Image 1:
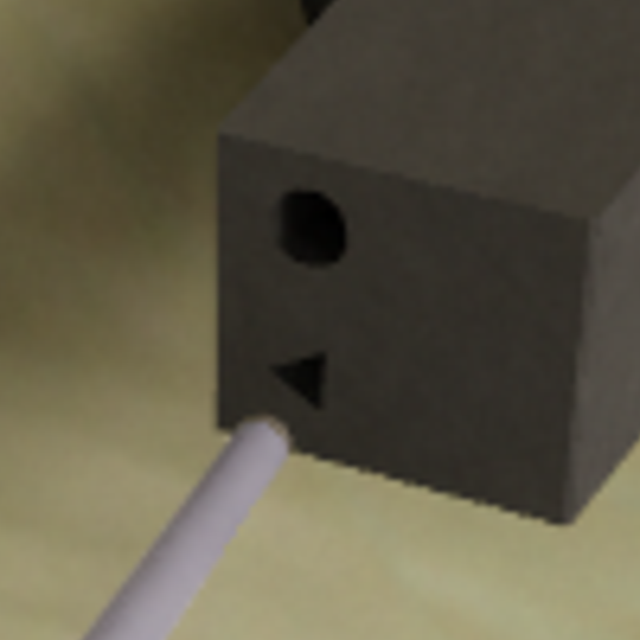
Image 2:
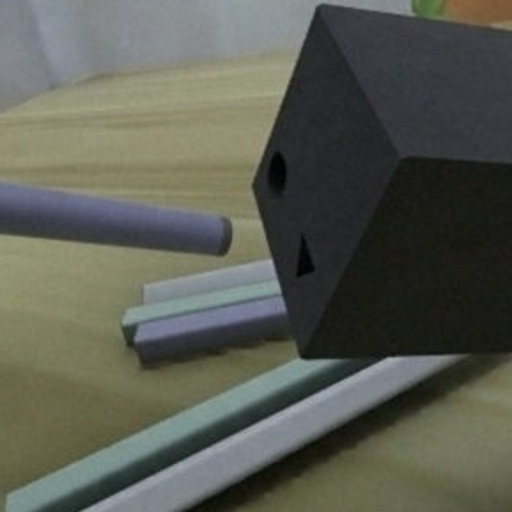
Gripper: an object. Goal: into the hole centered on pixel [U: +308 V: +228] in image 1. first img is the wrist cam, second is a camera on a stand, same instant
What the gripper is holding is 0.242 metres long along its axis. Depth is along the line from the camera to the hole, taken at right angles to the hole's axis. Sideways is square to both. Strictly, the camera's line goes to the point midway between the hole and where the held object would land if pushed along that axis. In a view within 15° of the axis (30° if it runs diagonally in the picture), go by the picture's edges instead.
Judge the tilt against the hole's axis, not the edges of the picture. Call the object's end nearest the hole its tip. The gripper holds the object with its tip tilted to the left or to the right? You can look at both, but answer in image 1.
The tip is tilted to the left.
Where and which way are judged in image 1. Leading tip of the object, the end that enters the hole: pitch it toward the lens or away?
Toward the lens
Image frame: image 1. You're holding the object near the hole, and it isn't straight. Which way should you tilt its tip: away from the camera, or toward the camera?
toward
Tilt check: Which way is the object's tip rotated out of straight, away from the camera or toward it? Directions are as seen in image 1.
The tip is rotated 5° away from the camera.
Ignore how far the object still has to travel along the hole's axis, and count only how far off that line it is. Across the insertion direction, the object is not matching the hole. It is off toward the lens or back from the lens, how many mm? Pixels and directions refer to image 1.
Back from the lens, 8.2 mm.
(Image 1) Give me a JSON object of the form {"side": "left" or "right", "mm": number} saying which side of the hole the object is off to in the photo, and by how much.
{"side": "right", "mm": 7.5}
